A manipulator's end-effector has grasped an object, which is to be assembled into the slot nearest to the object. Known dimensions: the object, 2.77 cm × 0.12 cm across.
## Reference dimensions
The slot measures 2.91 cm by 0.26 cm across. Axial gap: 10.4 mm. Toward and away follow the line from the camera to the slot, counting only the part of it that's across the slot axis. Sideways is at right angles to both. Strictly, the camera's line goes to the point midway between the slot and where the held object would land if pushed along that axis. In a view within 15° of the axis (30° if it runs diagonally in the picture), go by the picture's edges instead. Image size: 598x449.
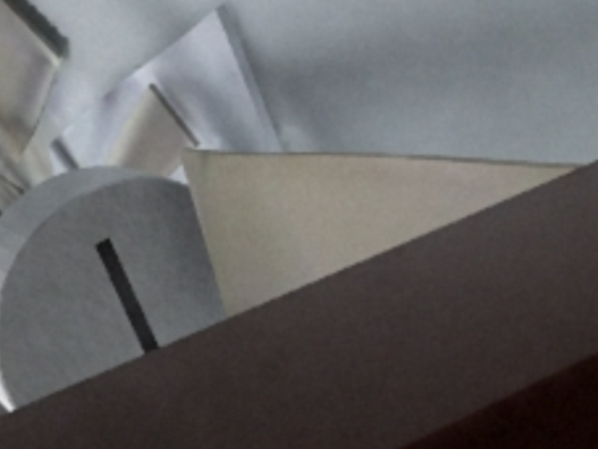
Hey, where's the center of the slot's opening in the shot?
[137, 319]
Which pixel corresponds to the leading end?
[205, 231]
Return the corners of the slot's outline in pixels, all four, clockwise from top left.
[94, 245], [109, 237], [179, 391], [166, 400]
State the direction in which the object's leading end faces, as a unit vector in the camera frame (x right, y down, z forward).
[-0.40, 0.12, 0.91]
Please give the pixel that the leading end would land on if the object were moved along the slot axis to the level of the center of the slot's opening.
[180, 223]
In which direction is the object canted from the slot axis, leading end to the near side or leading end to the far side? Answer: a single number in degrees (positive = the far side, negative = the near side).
9
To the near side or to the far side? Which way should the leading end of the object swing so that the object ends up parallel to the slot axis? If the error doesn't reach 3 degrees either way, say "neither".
near side
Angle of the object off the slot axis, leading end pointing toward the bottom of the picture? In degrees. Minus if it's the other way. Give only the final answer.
1
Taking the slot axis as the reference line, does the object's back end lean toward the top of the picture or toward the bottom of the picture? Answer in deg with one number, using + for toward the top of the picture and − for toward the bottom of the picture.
1
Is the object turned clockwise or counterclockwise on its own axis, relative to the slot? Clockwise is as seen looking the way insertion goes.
clockwise
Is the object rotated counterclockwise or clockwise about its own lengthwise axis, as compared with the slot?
clockwise
